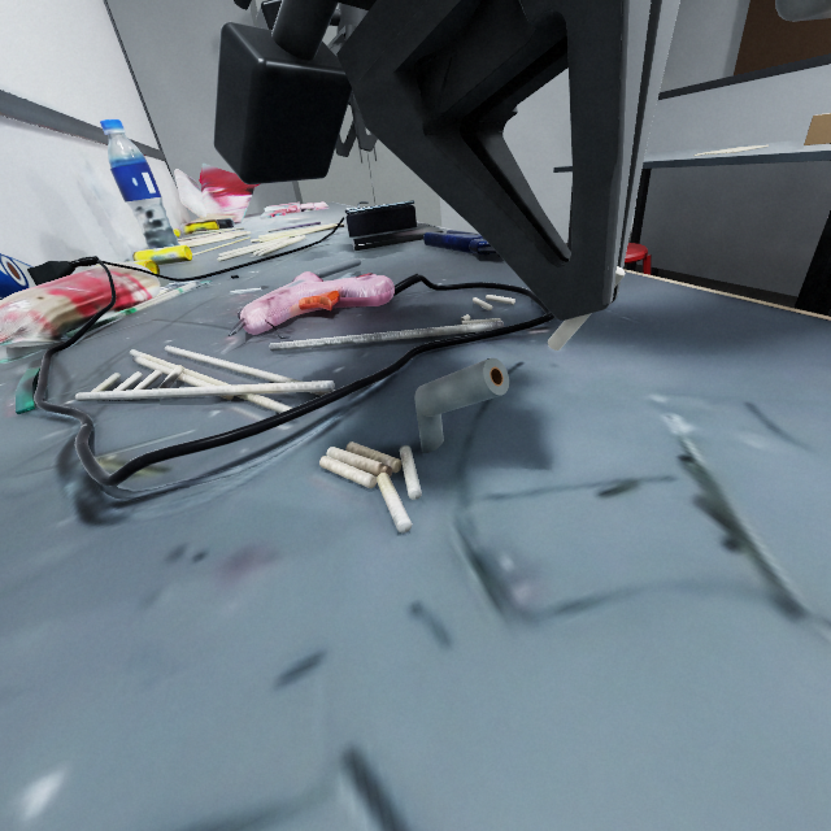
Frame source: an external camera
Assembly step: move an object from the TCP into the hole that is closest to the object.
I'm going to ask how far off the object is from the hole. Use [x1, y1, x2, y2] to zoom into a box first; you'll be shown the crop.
[480, 270, 620, 410]
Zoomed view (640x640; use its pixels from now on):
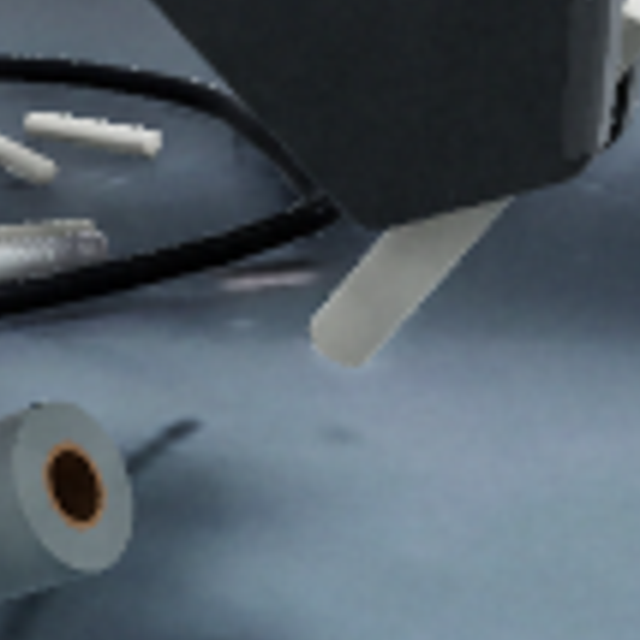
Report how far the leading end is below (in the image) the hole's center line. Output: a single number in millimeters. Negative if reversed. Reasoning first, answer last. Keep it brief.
Leading end at (334,346), hole at (75,485)
Gap along the axis ≈ 22.7 mm
Pushed straight in, it lands at (72,443)
Its miss has a component of 40.6 px toward the top of the picture
Scale that way ≈ 13.11 px/mm
Offset = 40.6 / 13.11 = 3.1 mm
Final answer: -3.1
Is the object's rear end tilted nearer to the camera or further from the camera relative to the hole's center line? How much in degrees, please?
4 degrees nearer
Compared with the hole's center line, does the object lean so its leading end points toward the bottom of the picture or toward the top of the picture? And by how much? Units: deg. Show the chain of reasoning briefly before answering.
Leading end at (334,346)
10 mm back along its center line: (430,235)
If it were straight, that would be at (474,294)
The difference has a component of 70.9 px toward the top of the picture
At about 15.84 px/mm, that's 70.9 / 15.84 = 4.5 mm
Its rear end leans asin(4.5 / 10) = 27° that way, so its leading end points toward the bottom of the picture
Final answer: 27 degrees down
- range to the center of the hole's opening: 14.5 cm
